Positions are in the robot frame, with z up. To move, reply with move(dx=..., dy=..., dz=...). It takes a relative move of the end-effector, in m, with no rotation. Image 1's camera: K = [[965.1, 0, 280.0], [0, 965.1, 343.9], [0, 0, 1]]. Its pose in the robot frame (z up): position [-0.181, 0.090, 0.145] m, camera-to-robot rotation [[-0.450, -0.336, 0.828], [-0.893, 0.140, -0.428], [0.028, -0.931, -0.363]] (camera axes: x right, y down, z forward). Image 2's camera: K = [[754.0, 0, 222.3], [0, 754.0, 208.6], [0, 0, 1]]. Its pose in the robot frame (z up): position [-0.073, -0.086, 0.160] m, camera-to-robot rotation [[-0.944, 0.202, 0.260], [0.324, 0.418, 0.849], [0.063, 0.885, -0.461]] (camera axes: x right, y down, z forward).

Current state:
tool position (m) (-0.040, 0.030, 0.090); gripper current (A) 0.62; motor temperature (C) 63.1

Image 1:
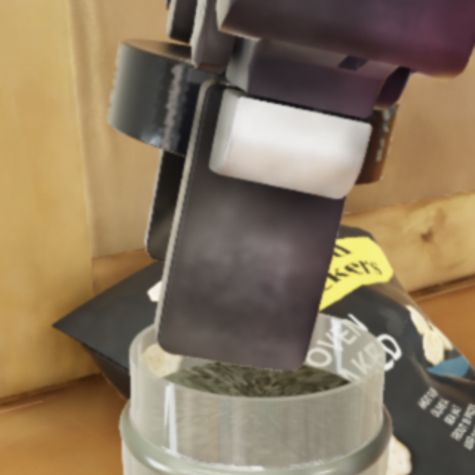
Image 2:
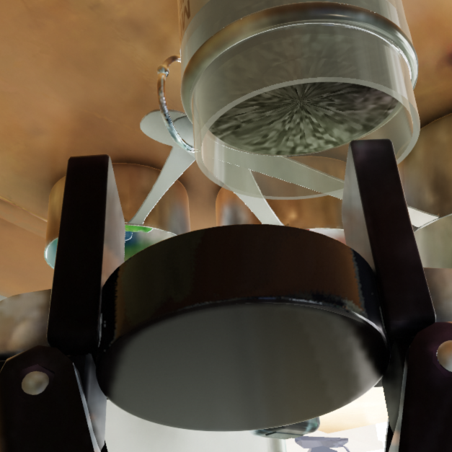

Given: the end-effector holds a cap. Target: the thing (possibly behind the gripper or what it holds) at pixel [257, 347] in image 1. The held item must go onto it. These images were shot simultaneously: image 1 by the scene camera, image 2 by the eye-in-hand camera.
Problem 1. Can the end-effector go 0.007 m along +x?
move(dx=0.007, dy=0.000, dz=0.000)
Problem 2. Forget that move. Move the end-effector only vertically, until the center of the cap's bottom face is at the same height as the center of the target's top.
move(dx=0.000, dy=0.000, dz=-0.029)
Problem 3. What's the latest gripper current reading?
0.62 A
